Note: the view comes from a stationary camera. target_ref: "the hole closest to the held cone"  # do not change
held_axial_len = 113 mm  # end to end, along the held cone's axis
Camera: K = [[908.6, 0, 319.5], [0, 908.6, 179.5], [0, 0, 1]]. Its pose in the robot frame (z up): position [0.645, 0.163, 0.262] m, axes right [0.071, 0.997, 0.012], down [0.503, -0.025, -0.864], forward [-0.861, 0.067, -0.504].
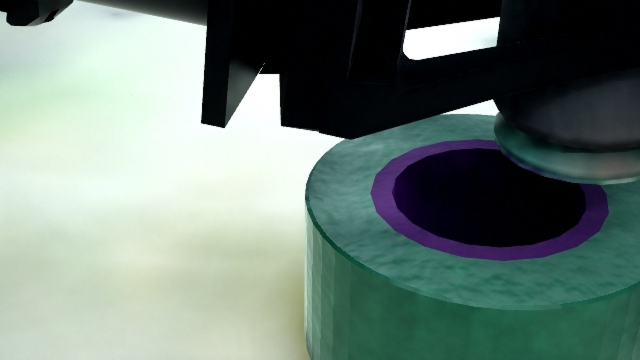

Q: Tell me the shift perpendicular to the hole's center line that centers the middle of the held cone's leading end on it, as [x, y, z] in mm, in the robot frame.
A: [3.0, -25.6, 0.0]
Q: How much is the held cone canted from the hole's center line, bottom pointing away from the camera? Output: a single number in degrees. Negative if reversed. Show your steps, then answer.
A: Bottom at (583, 140)
10 mm back along its center line: (588, 107)
If it were straight, that would be at (589, 107)
The difference has a component of 0.1 px closer to the camera
At about 1.54 px/mm, that's 0.1 / 1.54 = 0.1 mm
Its upper end leans asin(0.1 / 10) = 1° that way, so its bottom points farther from the camera
Answer: +1
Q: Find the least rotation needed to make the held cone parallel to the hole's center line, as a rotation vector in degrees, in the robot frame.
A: [-1, 0, 0]
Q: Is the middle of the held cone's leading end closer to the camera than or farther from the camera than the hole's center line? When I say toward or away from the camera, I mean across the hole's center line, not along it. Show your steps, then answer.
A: Bottom at (583, 140), hole at (488, 193)
Gap along the axis ≈ 14.5 mm
Pushed straight in, it lands at (575, 185)
Its miss has a component of 20.2 px farther from the camera
Scale that way ≈ 1.76 px/mm
Offset = 20.2 / 1.76 = 11.5 mm
Answer: farther
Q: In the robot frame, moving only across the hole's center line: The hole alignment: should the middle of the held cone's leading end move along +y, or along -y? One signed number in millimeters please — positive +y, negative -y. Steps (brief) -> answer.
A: Move right ≈ -23.1 mm, along [0.34, 0.94, 0.00]
Move farther from the camera ≈ -11.4 mm, along [-0.94, 0.34, 0.00]
y: -23.1 × 0.94 + -11.4 × 0.34 = -25.6 mm
Answer: -25.6
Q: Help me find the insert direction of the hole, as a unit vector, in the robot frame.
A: [0.00, 0.00, -1.00]
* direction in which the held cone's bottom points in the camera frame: [0.01, 0.86, 0.51]
